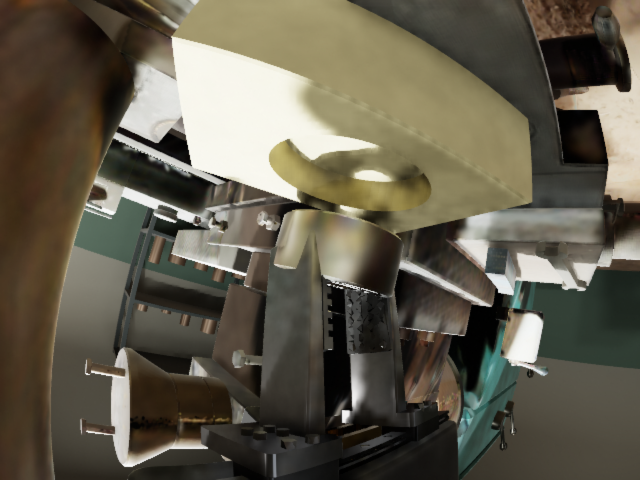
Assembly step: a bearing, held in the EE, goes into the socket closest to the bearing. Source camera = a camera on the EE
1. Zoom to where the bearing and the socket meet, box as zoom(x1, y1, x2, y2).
zoom(230, 80, 520, 370)
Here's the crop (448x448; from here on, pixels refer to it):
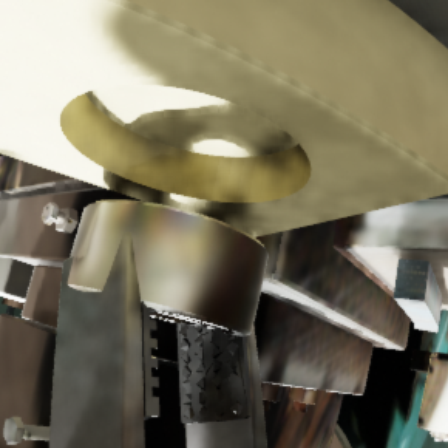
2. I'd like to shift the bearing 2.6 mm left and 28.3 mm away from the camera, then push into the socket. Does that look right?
No. That move goes the wrong way. Shift the bearing 2.6 mm left and 28.3 mm towards the camera. Then slide it straight in.
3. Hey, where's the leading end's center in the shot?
(176, 233)
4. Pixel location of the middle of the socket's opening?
(183, 155)
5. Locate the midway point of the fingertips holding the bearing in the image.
(162, 274)
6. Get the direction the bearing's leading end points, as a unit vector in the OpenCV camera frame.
[0.25, -0.95, 0.18]
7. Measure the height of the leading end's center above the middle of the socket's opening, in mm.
10.1 mm
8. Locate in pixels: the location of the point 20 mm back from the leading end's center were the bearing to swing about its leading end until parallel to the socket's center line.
(158, 307)
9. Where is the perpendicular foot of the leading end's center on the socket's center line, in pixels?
(172, 199)
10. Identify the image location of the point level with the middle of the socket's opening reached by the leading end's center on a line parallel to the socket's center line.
(184, 197)
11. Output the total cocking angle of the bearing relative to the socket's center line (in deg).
1°
